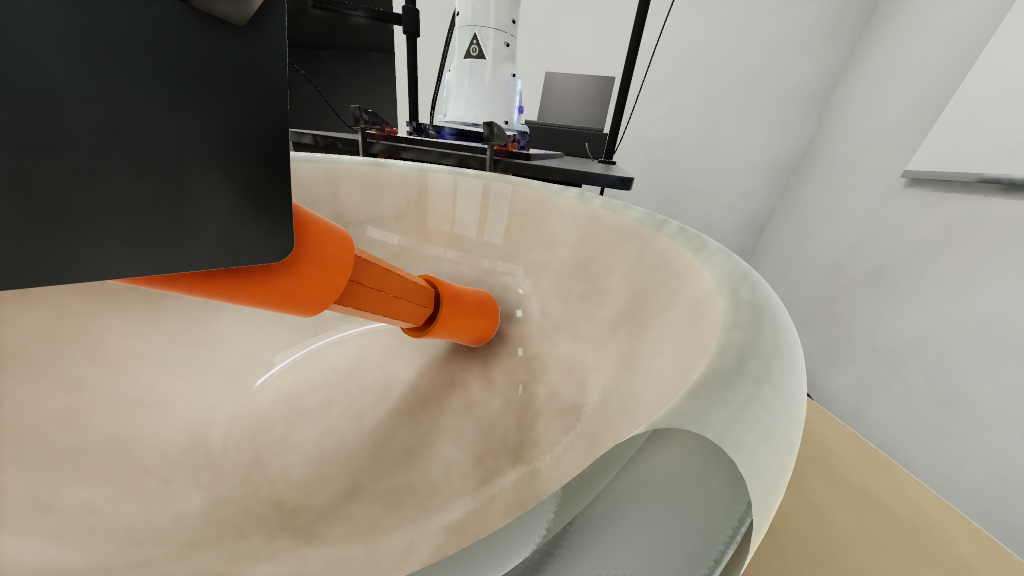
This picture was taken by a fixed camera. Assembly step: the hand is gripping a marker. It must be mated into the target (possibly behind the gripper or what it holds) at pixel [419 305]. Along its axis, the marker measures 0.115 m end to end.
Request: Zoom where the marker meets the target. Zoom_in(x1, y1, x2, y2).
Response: zoom_in(240, 150, 470, 380)
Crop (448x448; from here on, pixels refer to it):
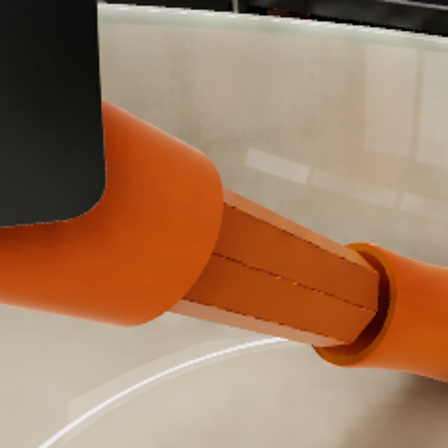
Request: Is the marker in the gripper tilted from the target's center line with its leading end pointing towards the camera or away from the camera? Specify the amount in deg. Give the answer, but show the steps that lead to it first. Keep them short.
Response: Leading end at [338, 299]
20 mm back along its center line: [213, 254]
If it were straight, that would be at [195, 268]
The difference has a component of 11.9 px towards the camera
At about 5.61 px/mm, that's 11.9 / 5.61 = 2.1 mm
Its rear end leans asin(2.1 / 20) = 6° that way, so its leading end points away from the camera
Answer: away, 6°
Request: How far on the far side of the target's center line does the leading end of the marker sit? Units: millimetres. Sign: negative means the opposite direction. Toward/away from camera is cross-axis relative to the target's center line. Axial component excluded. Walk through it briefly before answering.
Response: Leading end at [338, 299], target at [348, 302]
Gap along the axis ≈ 1.8 mm
Pushed straight in, it lands at [348, 301]
Its miss has a component of 0.2 px away from the camera
Scale that way ≈ 5.21 px/mm
Offset = 0.2 / 5.21 = 0.0 mm
Answer: 0.0
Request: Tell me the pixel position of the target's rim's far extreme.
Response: [312, 295]
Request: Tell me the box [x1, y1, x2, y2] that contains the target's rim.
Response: [310, 250, 390, 357]
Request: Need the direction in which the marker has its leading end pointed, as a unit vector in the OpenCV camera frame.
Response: [0.36, 0.28, 0.89]
